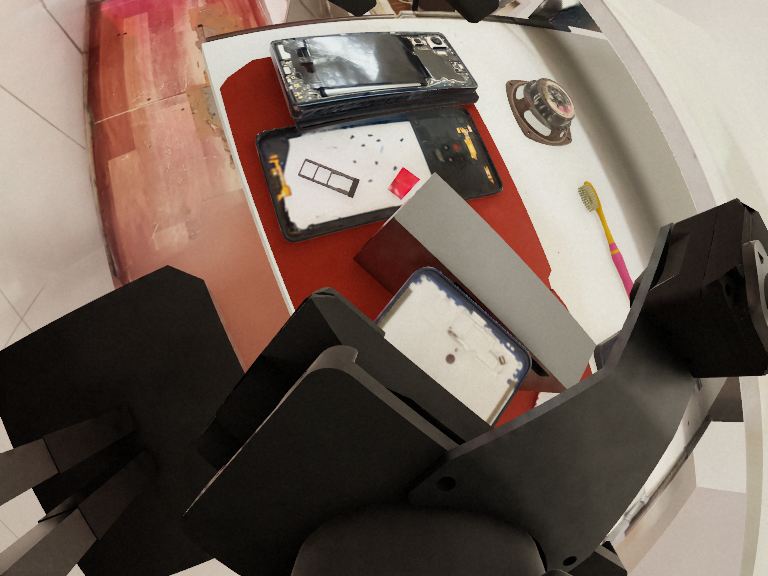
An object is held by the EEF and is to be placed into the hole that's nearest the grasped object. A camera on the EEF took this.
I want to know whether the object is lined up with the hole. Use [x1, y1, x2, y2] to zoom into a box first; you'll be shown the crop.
[350, 160, 630, 440]
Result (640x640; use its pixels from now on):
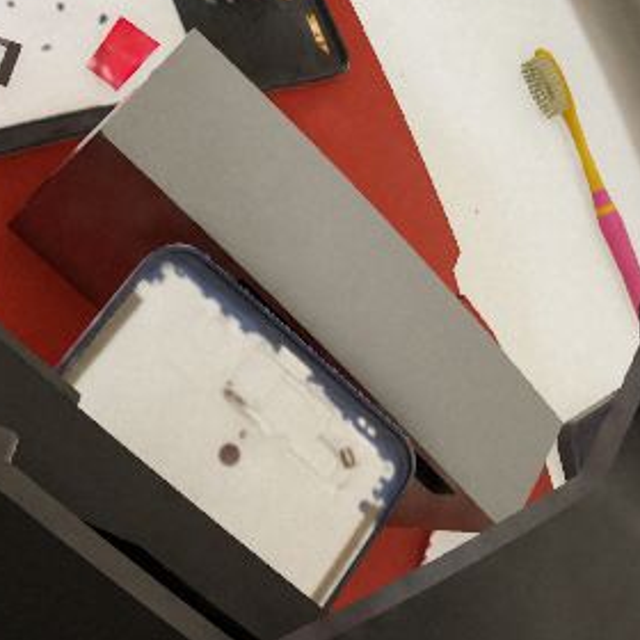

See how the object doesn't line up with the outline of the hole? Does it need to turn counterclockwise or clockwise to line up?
clockwise

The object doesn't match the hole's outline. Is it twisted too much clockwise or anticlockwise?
anticlockwise

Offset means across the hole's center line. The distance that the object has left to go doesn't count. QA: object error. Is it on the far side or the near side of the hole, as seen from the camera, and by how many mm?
Near side, 18 mm

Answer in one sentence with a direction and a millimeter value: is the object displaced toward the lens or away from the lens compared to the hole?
It is displaced 18 mm toward the lens.

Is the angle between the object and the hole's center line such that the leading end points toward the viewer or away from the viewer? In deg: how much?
4° toward

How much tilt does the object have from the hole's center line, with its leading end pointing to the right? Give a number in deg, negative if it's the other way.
1
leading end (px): [302, 347]
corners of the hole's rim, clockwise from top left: [221, 286], [242, 278], [458, 494], [432, 494]
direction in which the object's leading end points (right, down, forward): [0.61, -0.74, 0.27]
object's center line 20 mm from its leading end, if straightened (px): [252, 420]
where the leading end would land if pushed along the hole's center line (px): [313, 331]
